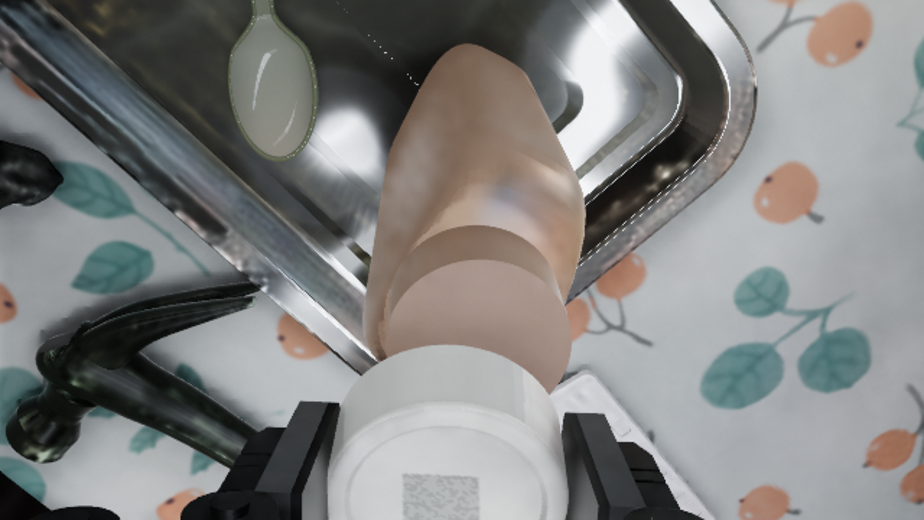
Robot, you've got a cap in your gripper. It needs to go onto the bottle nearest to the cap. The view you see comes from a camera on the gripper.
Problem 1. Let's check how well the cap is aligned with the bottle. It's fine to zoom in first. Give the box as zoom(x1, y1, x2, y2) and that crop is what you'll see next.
zoom(210, 90, 640, 520)
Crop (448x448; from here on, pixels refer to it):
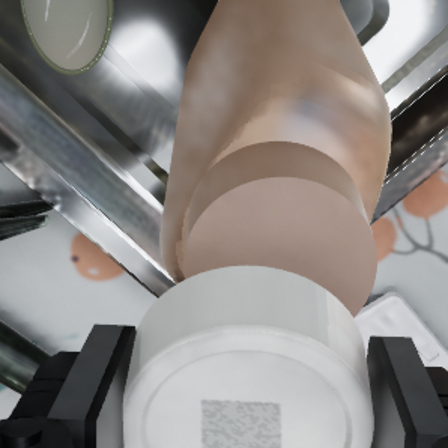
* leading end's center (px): (248, 363)
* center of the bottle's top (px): (280, 266)
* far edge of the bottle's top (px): (285, 349)
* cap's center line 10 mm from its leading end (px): (247, 401)
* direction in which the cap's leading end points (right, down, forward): [0.00, -0.45, 0.89]
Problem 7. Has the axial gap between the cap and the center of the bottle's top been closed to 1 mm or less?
no
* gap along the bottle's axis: 16.3 mm
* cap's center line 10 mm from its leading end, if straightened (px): (249, 398)
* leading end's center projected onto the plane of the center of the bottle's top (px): (246, 313)
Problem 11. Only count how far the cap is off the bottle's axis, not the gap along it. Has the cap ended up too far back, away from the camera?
Yes
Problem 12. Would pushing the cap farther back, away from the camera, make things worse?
Yes
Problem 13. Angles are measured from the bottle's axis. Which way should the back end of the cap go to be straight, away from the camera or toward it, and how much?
Toward the camera, 4 degrees.
